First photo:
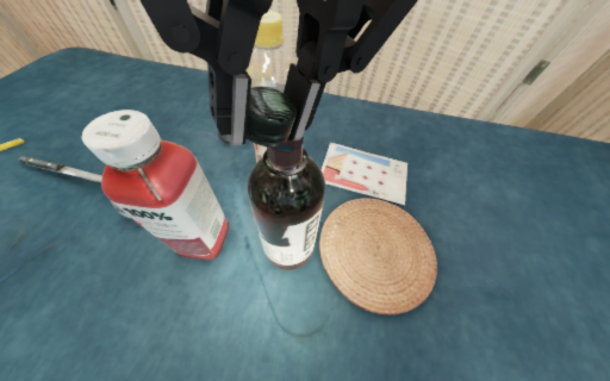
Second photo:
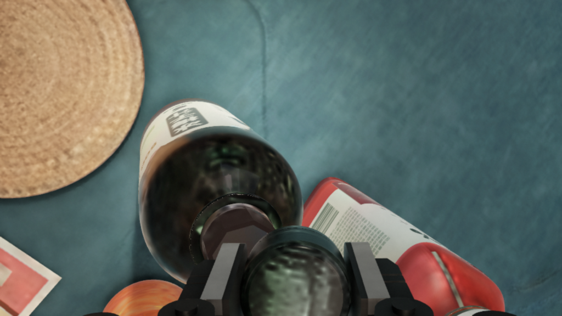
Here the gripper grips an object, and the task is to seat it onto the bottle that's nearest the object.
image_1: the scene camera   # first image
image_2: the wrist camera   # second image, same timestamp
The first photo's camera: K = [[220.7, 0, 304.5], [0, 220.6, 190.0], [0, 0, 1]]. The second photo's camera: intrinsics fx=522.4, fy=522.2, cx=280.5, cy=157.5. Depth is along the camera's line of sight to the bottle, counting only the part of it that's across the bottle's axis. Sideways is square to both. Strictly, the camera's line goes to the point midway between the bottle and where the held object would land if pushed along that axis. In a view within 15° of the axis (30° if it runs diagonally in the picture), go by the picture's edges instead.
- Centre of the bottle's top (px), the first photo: (285, 139)
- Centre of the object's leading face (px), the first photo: (264, 129)
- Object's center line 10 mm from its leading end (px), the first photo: (267, 114)
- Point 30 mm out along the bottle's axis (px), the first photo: (283, 96)
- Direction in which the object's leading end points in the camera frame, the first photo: [-0.32, 0.56, 0.76]
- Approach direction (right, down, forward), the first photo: [-0.05, 0.56, 0.83]
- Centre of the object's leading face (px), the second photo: (295, 274)
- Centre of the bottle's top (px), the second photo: (247, 258)
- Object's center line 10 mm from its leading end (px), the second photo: (295, 286)
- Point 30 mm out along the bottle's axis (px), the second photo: (269, 303)
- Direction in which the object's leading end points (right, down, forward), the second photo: [0.02, -0.11, 0.99]
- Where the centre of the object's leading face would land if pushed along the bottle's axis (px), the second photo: (285, 259)
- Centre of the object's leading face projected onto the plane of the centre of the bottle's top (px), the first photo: (266, 143)
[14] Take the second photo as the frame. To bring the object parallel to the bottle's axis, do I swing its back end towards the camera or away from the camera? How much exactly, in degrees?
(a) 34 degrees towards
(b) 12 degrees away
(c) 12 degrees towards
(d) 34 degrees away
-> b
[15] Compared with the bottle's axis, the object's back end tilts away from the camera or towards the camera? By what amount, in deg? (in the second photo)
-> 12 degrees towards
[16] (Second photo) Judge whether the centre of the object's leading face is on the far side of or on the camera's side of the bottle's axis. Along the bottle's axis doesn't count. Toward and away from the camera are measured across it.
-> Far side
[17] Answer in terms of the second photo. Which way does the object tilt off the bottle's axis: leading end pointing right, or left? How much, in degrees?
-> 11 degrees right
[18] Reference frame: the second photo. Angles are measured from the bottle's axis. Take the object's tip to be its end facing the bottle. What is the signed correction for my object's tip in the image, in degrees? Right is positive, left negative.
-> -11°
